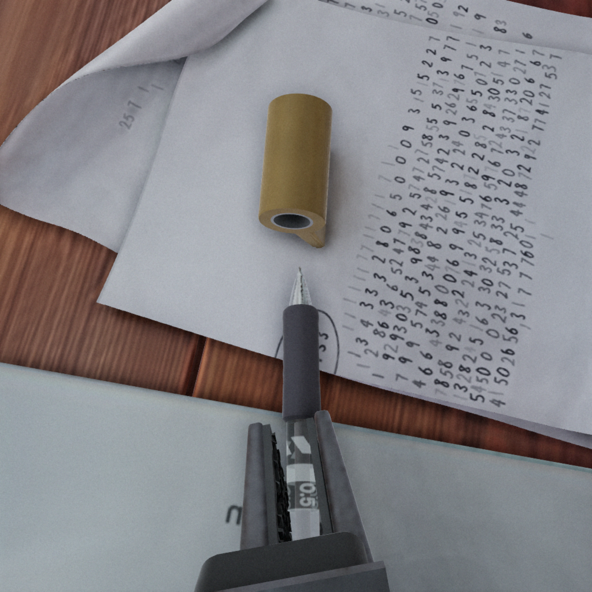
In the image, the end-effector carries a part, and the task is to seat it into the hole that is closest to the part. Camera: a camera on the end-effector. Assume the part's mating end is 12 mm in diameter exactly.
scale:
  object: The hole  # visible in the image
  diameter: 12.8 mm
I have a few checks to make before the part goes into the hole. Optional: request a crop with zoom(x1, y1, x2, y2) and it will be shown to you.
zoom(150, 170, 410, 430)
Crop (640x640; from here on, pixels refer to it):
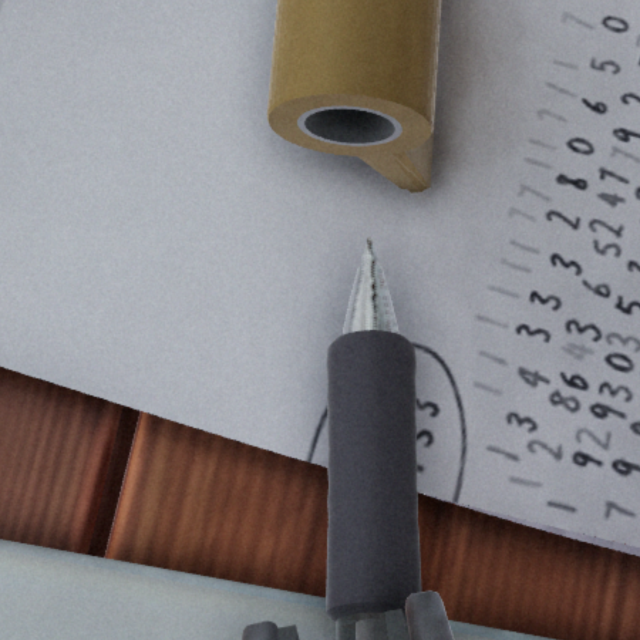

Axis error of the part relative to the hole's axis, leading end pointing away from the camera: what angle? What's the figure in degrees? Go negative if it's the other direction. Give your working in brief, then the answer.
If it were straight, the part would be seen about 72° from end-on
It's seen about 64° from end-on
Its tail end leans 72 - 64 = 8° toward the camera, so its leading end points away from the camera
=> 8

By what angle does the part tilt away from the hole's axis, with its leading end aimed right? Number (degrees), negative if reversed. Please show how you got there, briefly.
Leading end at x=369, y=237
50 mm back along its center line: x=373, y=595
If it were straight, that would be at x=343, y=603
The difference has a component of 28.2 px right
At about 7.85 px/mm, that's 28.2 / 7.85 = 3.6 mm
Its tail end leans asin(3.6 / 50) = 4° that way, so its leading end points left
=> -4
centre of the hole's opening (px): x=349, y=126
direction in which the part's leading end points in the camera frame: [-0.01, -0.92, 0.40]

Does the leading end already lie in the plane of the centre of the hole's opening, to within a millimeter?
no
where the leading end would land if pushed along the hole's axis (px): x=377, y=127
